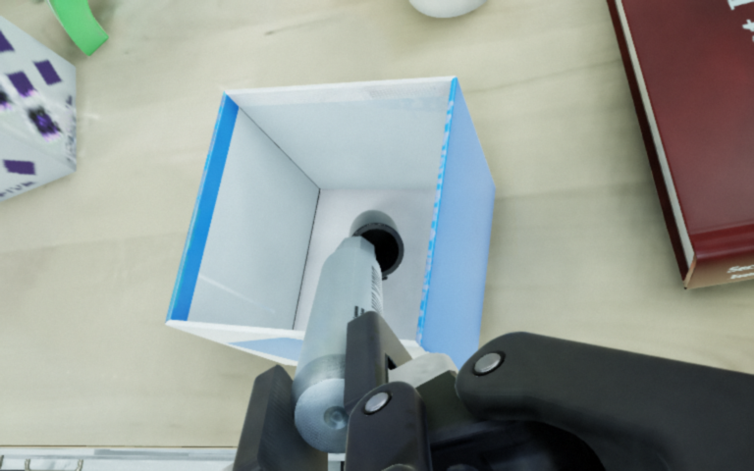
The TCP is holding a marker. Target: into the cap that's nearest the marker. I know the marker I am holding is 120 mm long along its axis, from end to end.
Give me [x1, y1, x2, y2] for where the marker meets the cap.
[280, 190, 450, 360]
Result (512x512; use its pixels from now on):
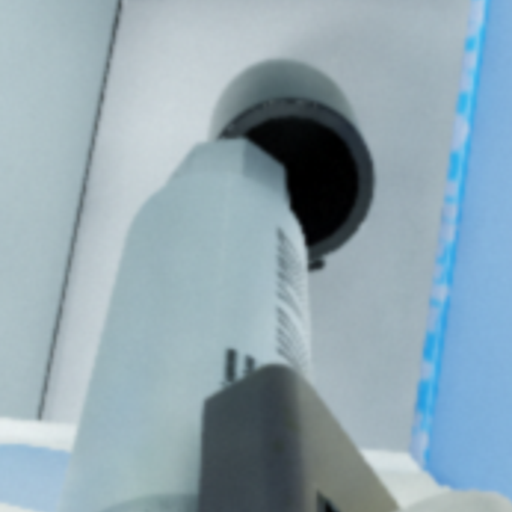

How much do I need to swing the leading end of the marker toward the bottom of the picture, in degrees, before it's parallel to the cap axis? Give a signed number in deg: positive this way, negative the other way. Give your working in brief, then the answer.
Leading end at [228, 197]
50 mm back along its center line: [214, 337]
If it were straight, that would be at [229, 319]
The difference has a component of 18.1 px toward the bottom of the picture
At about 9.31 px/mm, that's 18.1 / 9.31 = 1.9 mm
Its back end leans asin(1.9 / 50) = 2° that way, so its leading end points toward the top of the picture
=> 2

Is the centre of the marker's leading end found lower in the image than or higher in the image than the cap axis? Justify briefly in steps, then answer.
Leading end at [228, 197], cap at [290, 183]
Gap along the axis ≈ 2.8 mm
Pushed straight in, it lands at [228, 192]
Its miss has a component of 8.3 px toward the bottom of the picture
Scale that way ≈ 7.51 px/mm
Offset = 8.3 / 7.51 = 1.1 mm
=> lower

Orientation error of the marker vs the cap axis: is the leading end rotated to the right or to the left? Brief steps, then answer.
Leading end at [228, 197]
50 mm back along its center line: [214, 337]
If it were straight, that would be at [229, 319]
The difference has a component of 15.9 px to the left
At about 9.77 px/mm, that's 15.9 / 9.77 = 1.6 mm
Its back end leans asin(1.6 / 50) = 2° that way, so its leading end points to the right
=> right

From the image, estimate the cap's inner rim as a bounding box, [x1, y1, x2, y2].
[221, 116, 357, 248]

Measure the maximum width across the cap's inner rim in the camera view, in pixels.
137 px

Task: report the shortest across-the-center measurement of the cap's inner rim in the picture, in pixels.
132 px

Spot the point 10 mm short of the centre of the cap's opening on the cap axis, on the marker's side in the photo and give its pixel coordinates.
[293, 202]
